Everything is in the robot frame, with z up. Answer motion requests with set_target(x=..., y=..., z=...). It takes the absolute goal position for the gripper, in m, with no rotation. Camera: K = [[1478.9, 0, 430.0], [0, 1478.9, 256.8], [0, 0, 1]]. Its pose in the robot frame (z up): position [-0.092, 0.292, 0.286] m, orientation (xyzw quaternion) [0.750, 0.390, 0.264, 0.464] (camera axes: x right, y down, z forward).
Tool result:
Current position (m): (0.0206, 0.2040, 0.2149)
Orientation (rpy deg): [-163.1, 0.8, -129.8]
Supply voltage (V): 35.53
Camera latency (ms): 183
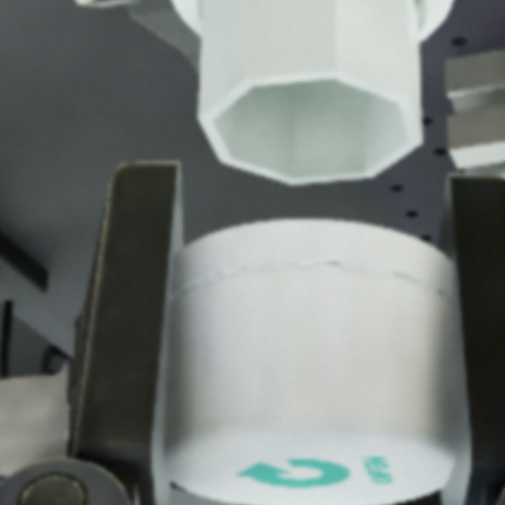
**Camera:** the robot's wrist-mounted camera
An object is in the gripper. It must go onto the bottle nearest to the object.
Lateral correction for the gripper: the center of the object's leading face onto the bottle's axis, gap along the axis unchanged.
set_target(x=0.0224, y=0.2024, z=0.2149)
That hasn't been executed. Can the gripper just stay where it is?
set_target(x=0.0206, y=0.2040, z=0.2149)
